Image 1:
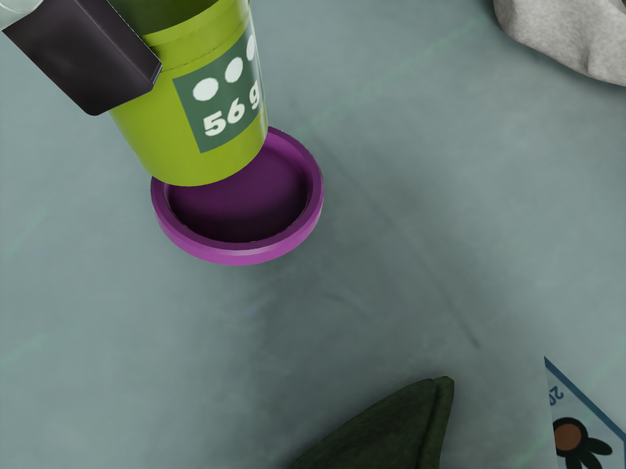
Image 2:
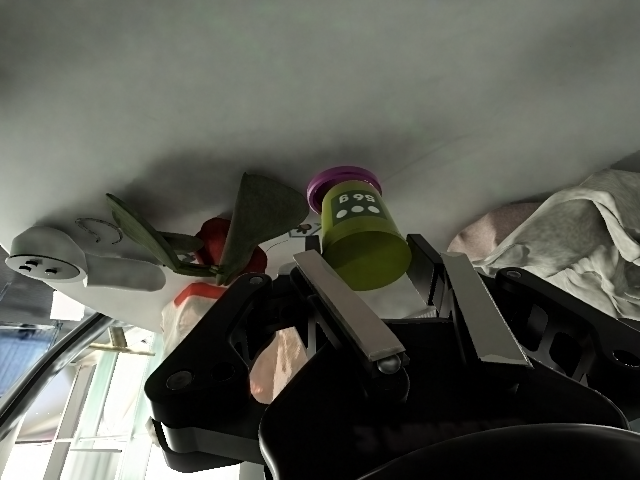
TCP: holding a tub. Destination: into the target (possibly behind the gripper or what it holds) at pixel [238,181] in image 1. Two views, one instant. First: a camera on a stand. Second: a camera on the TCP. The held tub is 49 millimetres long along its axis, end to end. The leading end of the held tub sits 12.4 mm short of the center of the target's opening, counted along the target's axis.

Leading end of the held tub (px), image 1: (203, 138)
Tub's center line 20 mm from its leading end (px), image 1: (182, 82)
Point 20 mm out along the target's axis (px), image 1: (237, 134)
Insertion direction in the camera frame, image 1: [-0.08, 0.57, 0.82]
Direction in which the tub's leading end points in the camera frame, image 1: [0.16, 0.62, 0.77]
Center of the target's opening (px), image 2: (344, 199)
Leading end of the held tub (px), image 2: (351, 204)
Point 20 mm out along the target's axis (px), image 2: (346, 223)
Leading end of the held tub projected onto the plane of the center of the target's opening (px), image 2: (349, 188)
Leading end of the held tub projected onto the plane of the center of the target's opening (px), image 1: (206, 167)

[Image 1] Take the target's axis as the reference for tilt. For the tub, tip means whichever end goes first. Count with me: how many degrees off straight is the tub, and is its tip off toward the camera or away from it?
5 degrees, toward the camera.

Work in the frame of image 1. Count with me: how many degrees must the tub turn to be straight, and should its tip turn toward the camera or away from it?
5 degrees, away from the camera.

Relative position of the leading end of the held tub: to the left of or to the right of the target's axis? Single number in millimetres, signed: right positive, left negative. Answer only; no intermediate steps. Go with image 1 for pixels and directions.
-9.1

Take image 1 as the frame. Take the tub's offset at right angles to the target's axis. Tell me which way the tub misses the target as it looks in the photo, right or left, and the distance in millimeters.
Left, 9.1 millimeters

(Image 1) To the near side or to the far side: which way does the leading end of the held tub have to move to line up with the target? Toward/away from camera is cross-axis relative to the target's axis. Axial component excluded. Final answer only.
Near side

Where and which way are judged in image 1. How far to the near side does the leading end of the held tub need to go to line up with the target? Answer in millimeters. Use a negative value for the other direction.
5.7

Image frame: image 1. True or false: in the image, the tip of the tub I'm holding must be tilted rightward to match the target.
False

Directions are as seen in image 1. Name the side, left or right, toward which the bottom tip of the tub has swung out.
right

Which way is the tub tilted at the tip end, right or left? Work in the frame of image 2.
Left

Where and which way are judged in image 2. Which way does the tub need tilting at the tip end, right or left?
Right

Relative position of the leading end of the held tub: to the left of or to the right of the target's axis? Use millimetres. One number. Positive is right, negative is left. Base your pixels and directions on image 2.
4.0

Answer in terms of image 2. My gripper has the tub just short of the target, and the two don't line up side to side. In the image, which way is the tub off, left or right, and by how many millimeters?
Right, 4.0 mm
